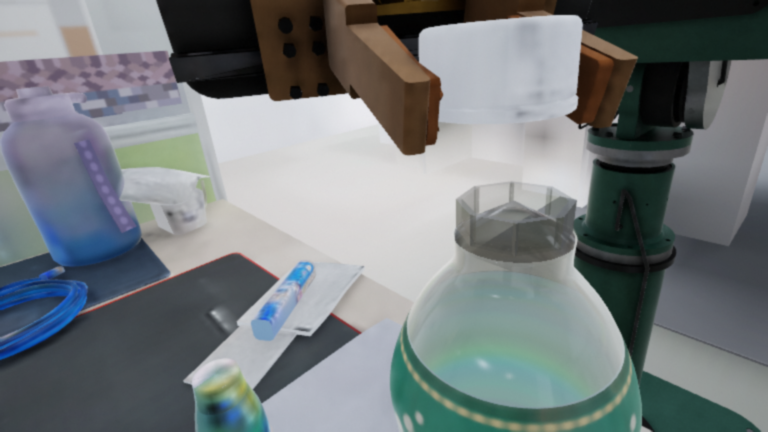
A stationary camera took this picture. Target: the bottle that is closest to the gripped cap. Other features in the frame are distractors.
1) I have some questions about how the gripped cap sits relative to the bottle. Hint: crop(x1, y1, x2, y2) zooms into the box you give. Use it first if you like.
crop(330, 0, 670, 340)
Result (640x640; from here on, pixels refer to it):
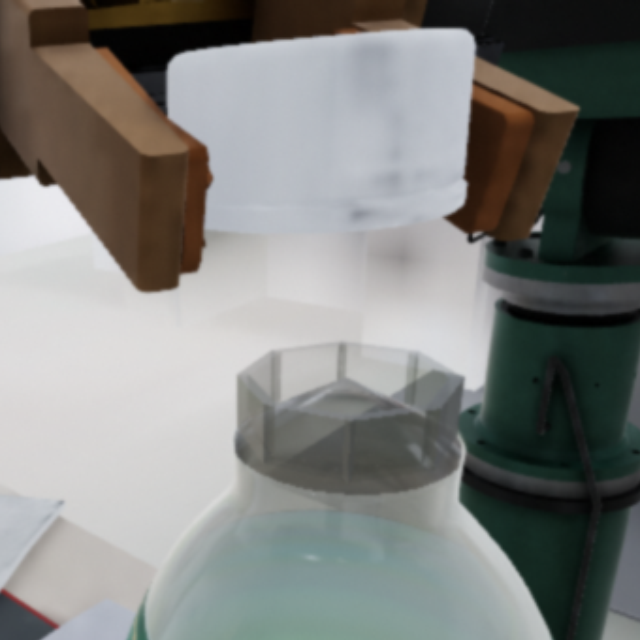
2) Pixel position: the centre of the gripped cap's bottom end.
(308, 207)
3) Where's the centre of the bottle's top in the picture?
(346, 375)
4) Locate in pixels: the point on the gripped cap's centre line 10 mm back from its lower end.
(311, 107)
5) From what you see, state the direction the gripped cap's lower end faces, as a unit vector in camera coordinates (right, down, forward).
[0.07, 0.92, 0.39]
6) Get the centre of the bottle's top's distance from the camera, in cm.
9.2 cm
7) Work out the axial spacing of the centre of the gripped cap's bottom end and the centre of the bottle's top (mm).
20 mm
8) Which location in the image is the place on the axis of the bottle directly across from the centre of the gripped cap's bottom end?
(354, 204)
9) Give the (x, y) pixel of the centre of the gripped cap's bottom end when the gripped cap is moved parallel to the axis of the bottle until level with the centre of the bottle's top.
(303, 377)
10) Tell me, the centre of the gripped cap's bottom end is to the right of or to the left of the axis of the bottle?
left
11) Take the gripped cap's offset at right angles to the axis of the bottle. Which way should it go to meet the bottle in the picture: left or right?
Right
